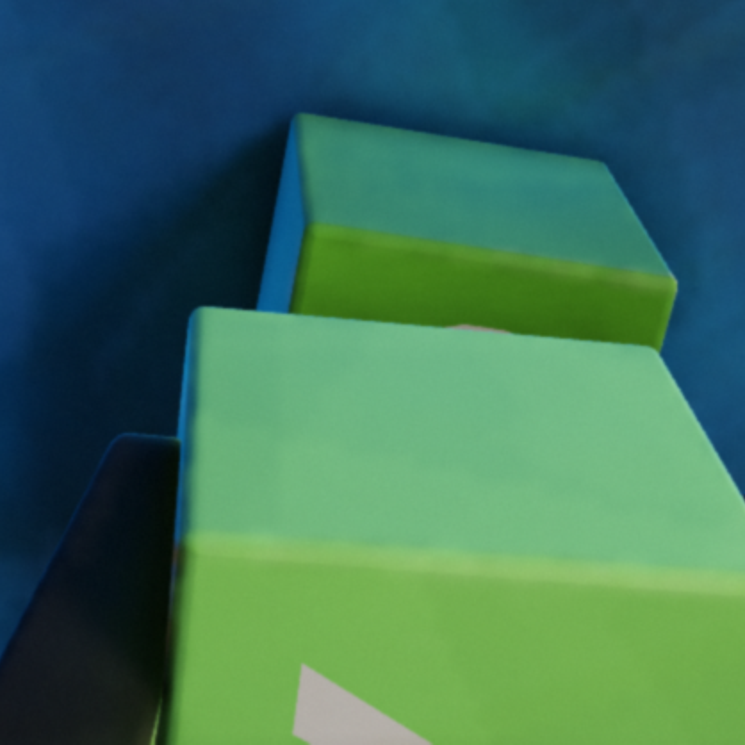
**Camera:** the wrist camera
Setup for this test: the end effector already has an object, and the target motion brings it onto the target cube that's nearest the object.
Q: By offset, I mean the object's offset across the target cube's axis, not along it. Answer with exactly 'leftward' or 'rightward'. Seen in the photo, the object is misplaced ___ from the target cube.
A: leftward
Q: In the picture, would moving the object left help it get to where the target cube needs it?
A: No
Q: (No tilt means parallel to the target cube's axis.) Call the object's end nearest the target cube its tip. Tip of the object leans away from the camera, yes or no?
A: Yes
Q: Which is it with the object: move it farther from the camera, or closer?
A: Move it farther from the camera, 6 mm.
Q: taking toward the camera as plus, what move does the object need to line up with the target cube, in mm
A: -6 mm
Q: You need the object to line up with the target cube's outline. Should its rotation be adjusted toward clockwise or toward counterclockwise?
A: It should be adjusted toward clockwise.
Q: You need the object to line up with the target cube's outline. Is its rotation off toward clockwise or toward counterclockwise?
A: It's off toward counterclockwise.
